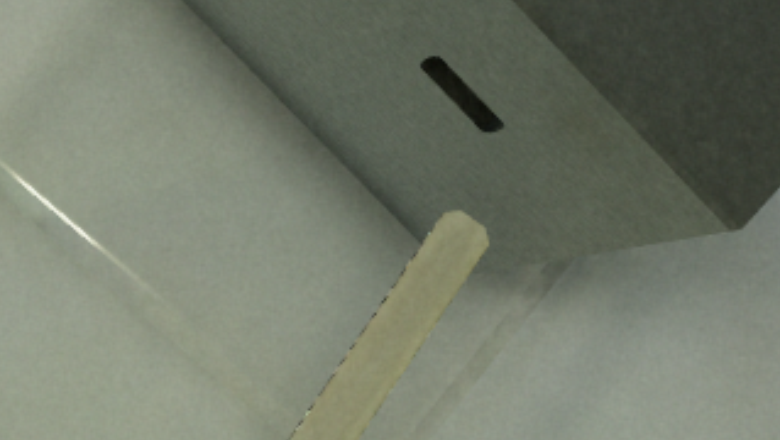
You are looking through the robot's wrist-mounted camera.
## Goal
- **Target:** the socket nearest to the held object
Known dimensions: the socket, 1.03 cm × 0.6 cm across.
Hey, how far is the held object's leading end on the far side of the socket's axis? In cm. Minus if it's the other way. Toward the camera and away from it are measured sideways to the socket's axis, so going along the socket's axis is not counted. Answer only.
-0.09
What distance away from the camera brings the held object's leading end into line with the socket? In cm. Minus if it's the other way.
0.09
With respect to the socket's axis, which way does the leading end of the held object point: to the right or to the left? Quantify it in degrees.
8 deg left
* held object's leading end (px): (471, 220)
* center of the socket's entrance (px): (461, 95)
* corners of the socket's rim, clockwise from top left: (417, 64), (436, 52), (507, 127), (486, 135)
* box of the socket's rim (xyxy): [417, 52, 507, 135]
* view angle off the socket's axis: 70 deg
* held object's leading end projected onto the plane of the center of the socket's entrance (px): (532, 156)
